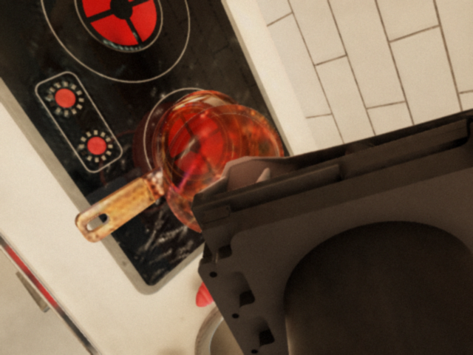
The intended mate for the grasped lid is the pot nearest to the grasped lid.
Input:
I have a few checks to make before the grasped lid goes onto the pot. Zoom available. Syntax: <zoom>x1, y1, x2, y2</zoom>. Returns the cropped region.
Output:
<zoom>50, 20, 320, 290</zoom>
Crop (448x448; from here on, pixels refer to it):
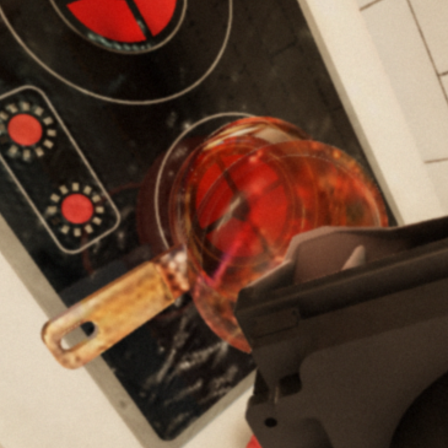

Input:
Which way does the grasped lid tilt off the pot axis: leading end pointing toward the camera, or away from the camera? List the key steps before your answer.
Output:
Leading end at (294, 252)
10 mm back along its center line: (306, 258)
If it were straight, that would be at (309, 252)
The difference has a component of 2.7 px toward the camera
At about 2.27 px/mm, that's 2.7 / 2.27 = 1.2 mm
Its back end leans asin(1.2 / 10) = 7° that way, so its leading end points away from the camera
So: Away

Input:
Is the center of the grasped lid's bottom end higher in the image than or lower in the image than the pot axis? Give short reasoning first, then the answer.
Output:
Leading end at (294, 252), pot at (269, 213)
Gap along the axis ≈ 48.8 mm
Pushed straight on, it lands at (234, 250)
Its miss has a component of 36.3 px down in the image
Scale that way ≈ 2.2 px/mm
Offset = 36.3 / 2.2 = 16.5 mm
So: Lower

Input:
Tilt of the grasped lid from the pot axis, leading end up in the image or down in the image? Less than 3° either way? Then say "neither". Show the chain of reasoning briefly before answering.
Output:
Leading end at (294, 252)
10 mm back along its center line: (306, 258)
If it were straight, that would be at (309, 252)
The difference has a component of 6.2 px down in the image
At about 2.75 px/mm, that's 6.2 / 2.75 = 2.3 mm
Its back end leans asin(2.3 / 10) = 13° that way, so its leading end points up in the image
So: Up

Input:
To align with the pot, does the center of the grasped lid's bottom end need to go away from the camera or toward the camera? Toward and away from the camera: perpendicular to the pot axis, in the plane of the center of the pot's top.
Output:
Away

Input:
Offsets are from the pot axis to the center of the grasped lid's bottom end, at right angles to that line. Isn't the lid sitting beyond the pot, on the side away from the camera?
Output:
No

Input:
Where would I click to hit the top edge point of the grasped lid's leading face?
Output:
(301, 139)

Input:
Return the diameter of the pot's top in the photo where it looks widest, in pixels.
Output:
184

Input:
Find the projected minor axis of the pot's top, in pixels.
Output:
158

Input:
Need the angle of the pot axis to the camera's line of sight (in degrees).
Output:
31

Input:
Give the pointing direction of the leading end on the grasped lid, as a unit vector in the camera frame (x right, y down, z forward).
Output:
[-0.46, -0.26, 0.85]

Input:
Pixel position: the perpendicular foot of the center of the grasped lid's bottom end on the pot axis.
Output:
(332, 207)
